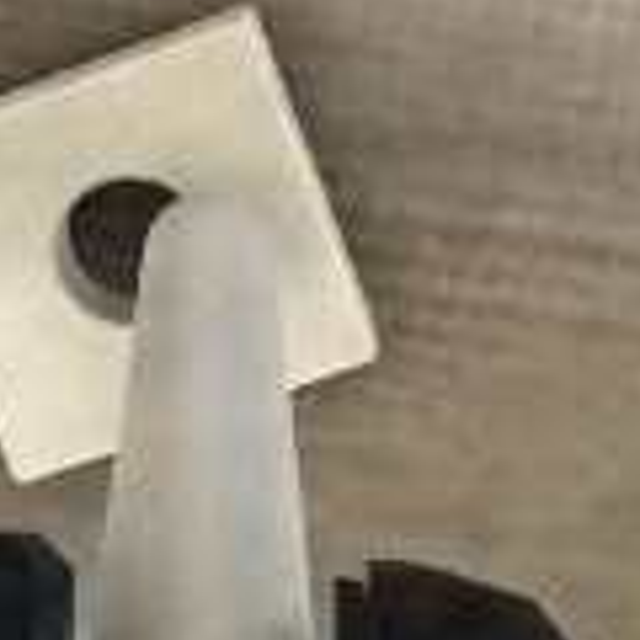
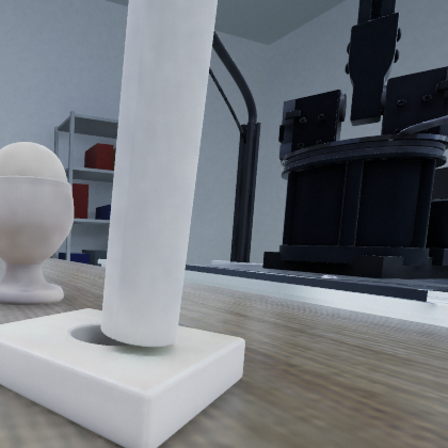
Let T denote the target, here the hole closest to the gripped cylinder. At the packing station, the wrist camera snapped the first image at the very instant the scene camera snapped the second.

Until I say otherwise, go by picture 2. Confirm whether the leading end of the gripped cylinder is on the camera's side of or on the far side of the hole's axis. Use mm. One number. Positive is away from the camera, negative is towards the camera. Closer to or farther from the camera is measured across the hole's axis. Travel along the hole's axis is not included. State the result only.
-7.2
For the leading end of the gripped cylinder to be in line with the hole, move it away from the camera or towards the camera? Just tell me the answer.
away
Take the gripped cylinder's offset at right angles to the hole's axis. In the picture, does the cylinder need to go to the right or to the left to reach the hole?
It needs to go to the left.
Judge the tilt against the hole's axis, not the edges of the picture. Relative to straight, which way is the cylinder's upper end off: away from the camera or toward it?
Its upper end is off toward the camera.
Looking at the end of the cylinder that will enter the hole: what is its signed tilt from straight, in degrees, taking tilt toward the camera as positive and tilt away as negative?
-3°
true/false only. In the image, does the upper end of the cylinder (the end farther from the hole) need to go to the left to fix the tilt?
true
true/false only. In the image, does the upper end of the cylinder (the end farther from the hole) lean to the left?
false
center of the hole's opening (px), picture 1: [130, 252]
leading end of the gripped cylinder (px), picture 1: [209, 254]
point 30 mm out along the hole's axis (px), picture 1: [93, 347]
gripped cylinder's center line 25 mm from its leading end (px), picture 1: [211, 329]
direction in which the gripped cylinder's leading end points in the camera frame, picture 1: [-0.07, -0.09, 0.99]
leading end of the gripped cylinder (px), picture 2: [137, 333]
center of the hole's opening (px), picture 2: [108, 333]
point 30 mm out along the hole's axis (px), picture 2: [114, 198]
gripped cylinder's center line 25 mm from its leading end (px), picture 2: [152, 207]
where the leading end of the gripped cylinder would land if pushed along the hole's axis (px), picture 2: [136, 344]
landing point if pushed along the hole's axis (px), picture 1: [211, 248]
